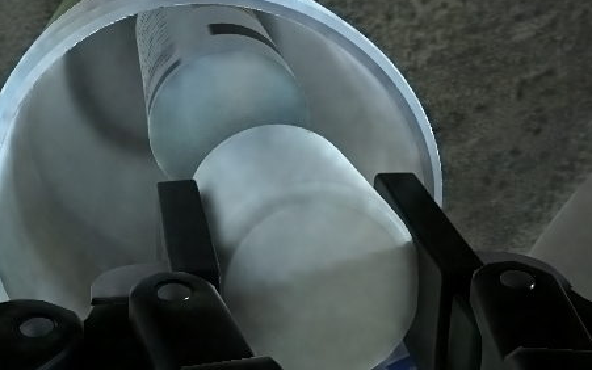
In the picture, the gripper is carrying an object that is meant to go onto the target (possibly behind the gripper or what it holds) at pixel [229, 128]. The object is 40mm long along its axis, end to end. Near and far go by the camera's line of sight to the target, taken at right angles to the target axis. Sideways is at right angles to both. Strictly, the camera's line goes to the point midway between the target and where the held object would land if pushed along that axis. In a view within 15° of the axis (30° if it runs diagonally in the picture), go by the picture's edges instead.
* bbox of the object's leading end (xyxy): [184, 124, 359, 291]
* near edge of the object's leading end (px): [242, 128]
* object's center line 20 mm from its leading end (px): [291, 245]
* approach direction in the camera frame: [-0.03, -0.30, 0.95]
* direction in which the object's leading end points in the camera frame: [-0.02, -0.15, 0.99]
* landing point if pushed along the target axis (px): [256, 168]

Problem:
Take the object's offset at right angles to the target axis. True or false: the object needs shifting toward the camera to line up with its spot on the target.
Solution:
True

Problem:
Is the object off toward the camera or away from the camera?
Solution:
away from the camera

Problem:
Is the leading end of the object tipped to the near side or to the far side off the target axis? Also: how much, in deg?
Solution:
8° to the far side
